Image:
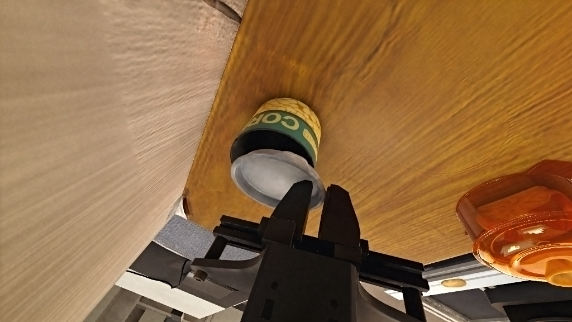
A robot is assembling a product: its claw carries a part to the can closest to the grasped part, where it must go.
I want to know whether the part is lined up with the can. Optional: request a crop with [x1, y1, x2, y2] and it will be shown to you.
[190, 60, 360, 230]
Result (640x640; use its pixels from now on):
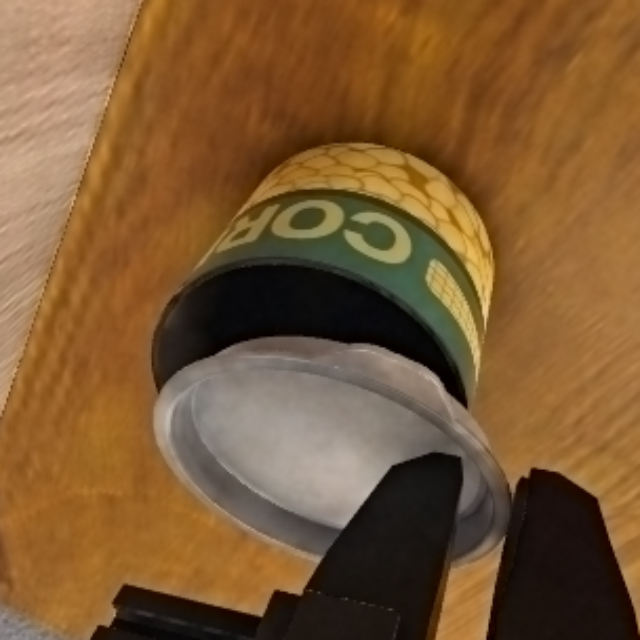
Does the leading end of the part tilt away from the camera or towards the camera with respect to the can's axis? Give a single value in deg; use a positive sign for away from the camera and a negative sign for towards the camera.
-11
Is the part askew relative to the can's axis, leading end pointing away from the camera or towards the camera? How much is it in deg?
11 degrees towards
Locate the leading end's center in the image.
(338, 446)
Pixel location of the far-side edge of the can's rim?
(271, 495)
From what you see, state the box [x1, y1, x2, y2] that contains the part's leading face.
[191, 334, 496, 531]
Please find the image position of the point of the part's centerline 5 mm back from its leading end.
(331, 468)
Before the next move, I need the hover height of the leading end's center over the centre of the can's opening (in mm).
9
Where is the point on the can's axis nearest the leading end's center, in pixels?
(293, 431)
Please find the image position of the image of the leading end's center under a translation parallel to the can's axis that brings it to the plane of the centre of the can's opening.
(349, 417)
